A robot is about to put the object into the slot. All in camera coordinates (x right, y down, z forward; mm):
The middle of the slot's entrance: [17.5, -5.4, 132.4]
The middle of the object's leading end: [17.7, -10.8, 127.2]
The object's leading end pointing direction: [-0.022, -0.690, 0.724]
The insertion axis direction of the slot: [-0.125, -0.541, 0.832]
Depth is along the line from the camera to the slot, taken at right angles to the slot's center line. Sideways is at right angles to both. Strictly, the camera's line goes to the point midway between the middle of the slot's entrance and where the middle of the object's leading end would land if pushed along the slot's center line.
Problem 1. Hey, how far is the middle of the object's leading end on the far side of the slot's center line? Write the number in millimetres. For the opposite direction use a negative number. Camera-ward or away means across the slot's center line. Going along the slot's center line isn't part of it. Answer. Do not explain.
-6.6

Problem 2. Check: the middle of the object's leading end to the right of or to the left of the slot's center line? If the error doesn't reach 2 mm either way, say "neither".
Right

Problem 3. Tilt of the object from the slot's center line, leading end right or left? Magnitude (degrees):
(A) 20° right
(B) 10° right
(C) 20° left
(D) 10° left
B

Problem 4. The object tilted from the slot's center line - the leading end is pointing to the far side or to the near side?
Near side
